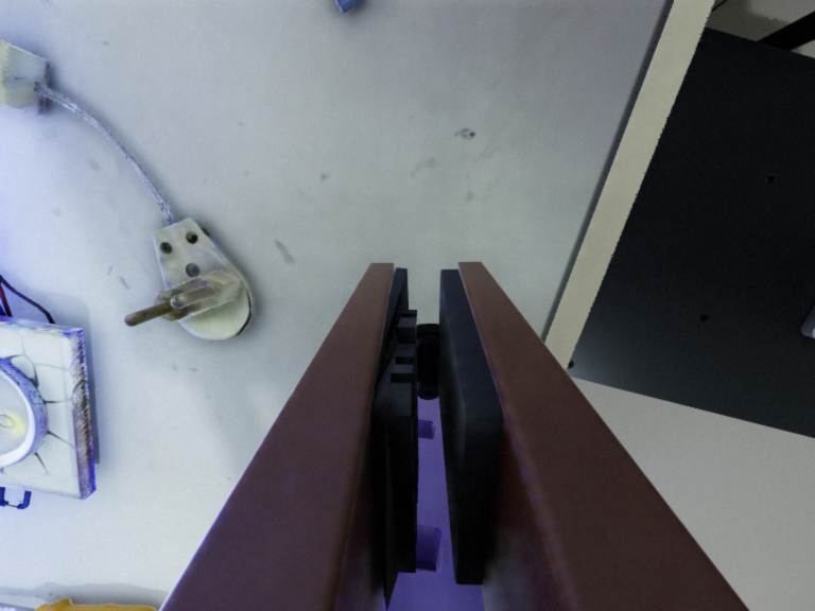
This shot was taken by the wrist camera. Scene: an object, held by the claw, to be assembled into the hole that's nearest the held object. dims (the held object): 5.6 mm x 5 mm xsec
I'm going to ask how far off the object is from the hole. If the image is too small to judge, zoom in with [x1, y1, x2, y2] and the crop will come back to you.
[260, 231, 640, 611]
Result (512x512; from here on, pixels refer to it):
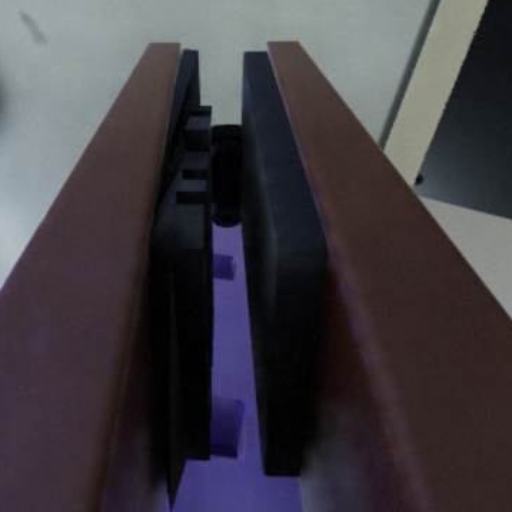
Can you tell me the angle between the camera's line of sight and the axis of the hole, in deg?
42 degrees
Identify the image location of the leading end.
(226, 215)
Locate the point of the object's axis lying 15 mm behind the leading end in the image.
(227, 146)
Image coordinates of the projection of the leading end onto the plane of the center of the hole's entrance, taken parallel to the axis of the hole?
(200, 393)
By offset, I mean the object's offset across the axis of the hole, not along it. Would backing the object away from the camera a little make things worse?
Yes
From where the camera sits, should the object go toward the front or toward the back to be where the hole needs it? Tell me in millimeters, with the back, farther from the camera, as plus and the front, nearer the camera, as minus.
-5.2 mm
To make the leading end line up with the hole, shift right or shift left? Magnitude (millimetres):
right, 2.9 mm
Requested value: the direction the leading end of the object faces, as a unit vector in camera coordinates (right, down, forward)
[0.02, 0.78, 0.62]
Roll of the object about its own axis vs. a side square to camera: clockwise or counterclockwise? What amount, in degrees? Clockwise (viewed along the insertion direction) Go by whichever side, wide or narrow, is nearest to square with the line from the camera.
counterclockwise, 4 degrees
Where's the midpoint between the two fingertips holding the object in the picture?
(223, 134)
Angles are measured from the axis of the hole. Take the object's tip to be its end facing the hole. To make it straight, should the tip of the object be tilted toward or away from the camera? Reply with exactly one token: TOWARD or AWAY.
TOWARD
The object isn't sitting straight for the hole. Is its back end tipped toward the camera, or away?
Toward
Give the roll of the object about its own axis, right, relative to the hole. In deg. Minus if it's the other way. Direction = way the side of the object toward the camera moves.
+4
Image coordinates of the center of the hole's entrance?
(212, 423)
